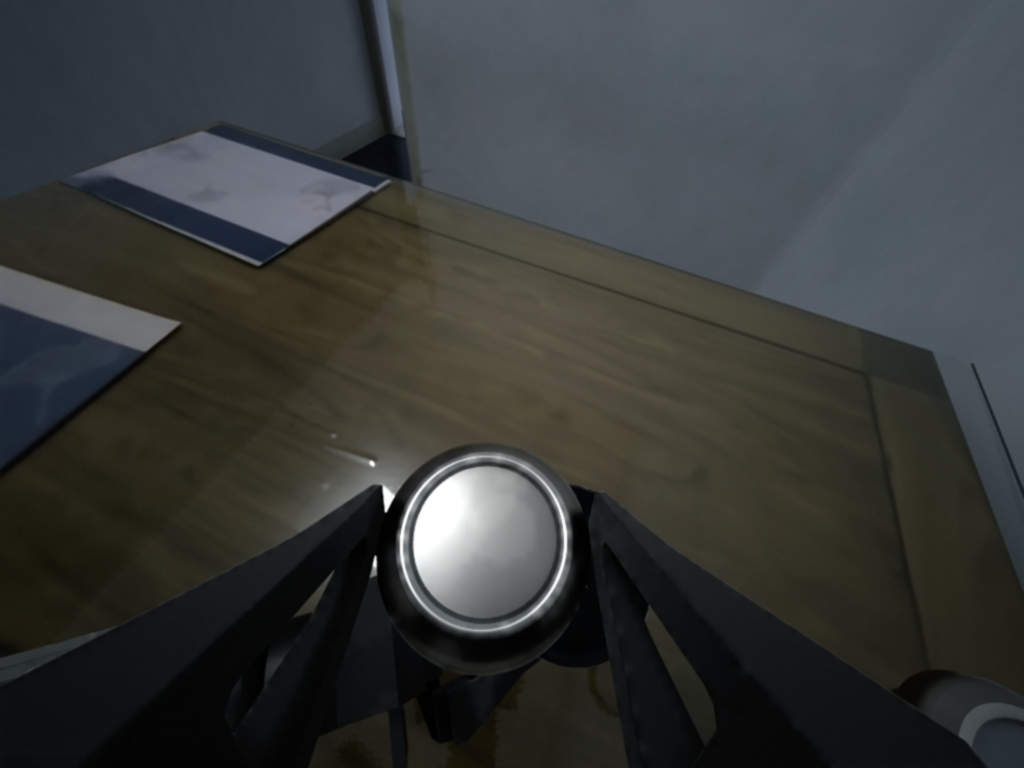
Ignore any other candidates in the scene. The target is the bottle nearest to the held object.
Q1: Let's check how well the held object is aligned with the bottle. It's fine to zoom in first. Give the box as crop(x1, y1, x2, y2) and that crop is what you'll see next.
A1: crop(240, 258, 750, 768)
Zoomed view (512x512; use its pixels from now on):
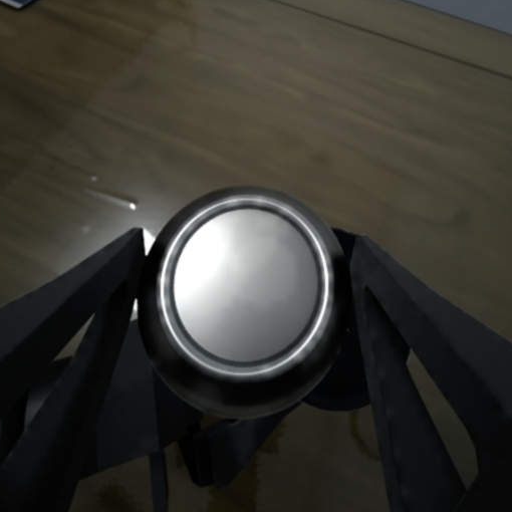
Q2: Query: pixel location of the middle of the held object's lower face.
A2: (246, 286)
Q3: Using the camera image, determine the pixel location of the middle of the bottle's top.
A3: (331, 306)
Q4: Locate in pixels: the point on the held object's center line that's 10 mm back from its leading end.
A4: (246, 278)
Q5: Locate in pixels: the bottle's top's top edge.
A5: (324, 225)
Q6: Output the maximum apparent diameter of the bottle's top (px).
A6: 188 px
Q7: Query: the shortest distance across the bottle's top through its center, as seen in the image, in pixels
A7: 160 px
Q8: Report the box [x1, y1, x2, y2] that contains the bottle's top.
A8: [249, 226, 413, 411]
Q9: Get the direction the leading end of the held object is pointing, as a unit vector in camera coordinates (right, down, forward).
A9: [-0.06, 0.59, 0.81]
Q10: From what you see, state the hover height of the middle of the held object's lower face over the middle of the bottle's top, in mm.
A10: 20 mm
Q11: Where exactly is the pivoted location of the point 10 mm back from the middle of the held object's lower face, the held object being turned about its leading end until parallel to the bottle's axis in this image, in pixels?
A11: (247, 278)
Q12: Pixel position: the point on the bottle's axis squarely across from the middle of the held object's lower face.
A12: (344, 295)
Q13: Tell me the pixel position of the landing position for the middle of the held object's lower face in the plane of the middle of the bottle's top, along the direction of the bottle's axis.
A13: (246, 298)
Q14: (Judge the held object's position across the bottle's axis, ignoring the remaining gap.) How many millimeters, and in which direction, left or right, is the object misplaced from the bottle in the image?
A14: 31 mm, left
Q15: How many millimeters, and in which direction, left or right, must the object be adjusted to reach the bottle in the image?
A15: 31 mm, right
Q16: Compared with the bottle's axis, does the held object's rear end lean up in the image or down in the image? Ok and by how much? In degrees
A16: 0 deg
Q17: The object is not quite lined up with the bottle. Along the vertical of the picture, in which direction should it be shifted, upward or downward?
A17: Downward
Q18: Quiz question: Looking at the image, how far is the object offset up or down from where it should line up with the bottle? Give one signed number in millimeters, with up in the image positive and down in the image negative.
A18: +2 mm
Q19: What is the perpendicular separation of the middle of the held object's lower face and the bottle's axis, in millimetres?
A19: 31 mm
